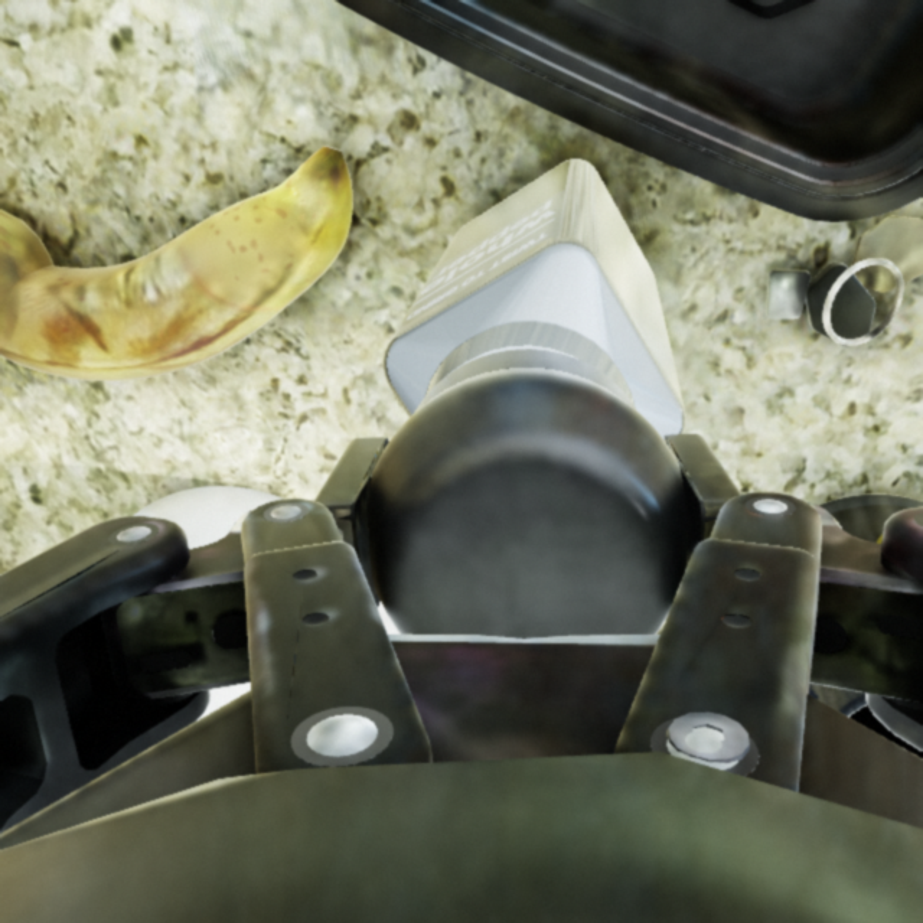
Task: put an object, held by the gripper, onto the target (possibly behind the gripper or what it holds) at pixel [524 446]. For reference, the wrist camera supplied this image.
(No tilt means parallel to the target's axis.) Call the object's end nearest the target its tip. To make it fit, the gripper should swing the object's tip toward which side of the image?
Right
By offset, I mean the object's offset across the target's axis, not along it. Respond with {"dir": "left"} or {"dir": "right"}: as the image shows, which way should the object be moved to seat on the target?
{"dir": "left"}
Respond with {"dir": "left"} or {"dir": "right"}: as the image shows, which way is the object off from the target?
{"dir": "right"}
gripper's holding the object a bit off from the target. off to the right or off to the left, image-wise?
to the right
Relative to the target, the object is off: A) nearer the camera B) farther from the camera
B
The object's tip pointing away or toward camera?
away
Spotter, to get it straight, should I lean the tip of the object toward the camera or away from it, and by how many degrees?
Toward the camera, 5.9°
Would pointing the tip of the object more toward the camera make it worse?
No
